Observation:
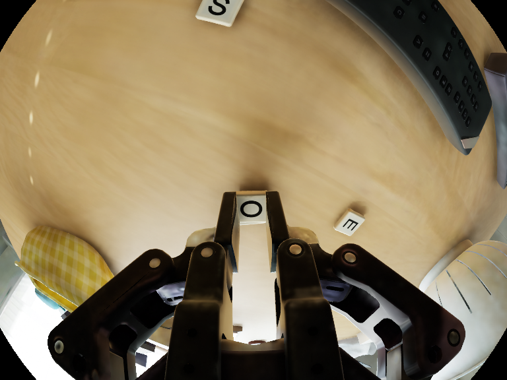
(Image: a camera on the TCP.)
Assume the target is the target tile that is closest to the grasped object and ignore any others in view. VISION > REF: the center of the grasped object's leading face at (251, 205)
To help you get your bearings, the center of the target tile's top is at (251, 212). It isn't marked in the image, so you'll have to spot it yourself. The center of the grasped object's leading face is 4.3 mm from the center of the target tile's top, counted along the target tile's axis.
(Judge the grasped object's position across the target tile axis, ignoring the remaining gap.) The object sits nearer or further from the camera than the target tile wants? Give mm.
Nearer, 8.5 mm.
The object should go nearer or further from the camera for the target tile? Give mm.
Further, 8.5 mm.
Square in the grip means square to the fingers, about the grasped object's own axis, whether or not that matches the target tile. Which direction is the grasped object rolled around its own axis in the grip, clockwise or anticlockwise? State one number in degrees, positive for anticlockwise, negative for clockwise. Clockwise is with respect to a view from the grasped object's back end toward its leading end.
-1.1
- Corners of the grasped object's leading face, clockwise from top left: (233, 190), (268, 189), (267, 218), (235, 218)
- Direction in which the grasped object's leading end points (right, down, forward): [-0.02, -0.49, 0.87]
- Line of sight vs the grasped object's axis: 33.4 deg
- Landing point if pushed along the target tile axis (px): (251, 200)
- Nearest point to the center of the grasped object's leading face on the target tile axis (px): (251, 217)
